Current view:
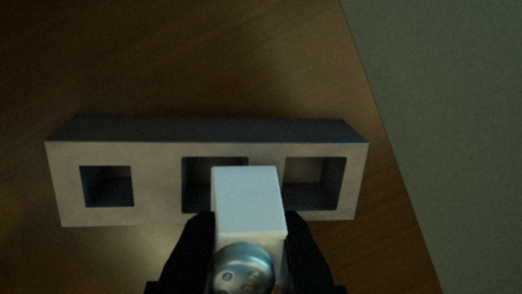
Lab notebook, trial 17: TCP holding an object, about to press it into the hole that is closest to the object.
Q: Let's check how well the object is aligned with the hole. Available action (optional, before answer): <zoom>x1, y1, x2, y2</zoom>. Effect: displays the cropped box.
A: <zoom>110, 44, 360, 294</zoom>
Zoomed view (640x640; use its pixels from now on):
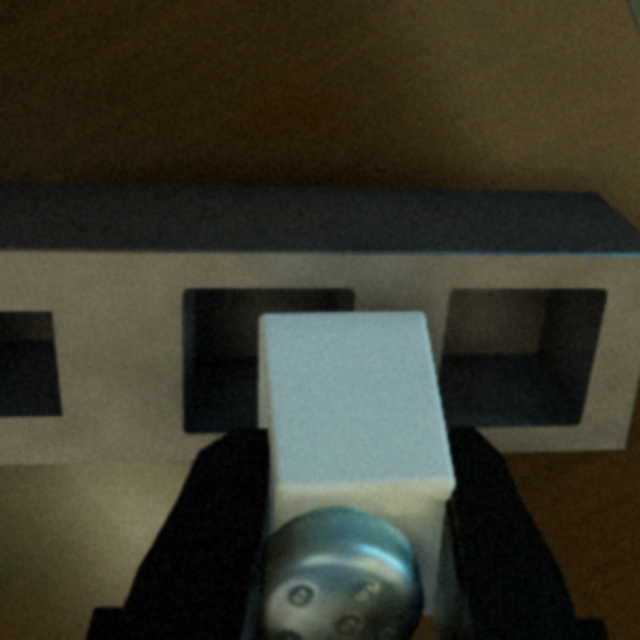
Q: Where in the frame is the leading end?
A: (339, 381)
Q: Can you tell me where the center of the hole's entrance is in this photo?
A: (267, 362)
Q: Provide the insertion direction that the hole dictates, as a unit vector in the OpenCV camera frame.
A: [-0.13, -0.39, 0.91]
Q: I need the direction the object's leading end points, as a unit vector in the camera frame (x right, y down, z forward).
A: [-0.10, -0.40, 0.91]
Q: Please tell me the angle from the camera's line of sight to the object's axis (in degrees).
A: 31 degrees
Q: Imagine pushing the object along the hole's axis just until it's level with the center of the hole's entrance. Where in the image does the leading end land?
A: (338, 379)
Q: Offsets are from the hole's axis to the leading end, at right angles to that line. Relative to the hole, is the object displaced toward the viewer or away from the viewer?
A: Away from the viewer
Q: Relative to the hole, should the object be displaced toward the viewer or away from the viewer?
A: Toward the viewer
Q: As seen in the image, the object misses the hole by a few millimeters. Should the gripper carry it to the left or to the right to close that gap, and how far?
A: To the left, 15 mm
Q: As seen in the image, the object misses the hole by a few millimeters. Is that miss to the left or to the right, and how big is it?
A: To the right, 15 mm
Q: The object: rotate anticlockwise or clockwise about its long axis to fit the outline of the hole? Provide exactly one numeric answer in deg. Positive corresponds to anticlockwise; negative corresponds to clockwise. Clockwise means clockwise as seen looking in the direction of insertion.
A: -1
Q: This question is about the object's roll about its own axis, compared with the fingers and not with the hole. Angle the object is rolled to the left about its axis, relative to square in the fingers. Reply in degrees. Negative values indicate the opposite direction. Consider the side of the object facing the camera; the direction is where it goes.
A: +1
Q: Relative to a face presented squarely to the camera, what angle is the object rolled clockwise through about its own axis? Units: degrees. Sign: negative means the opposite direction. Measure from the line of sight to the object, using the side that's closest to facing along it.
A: +6
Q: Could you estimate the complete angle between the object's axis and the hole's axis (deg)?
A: 1 degree
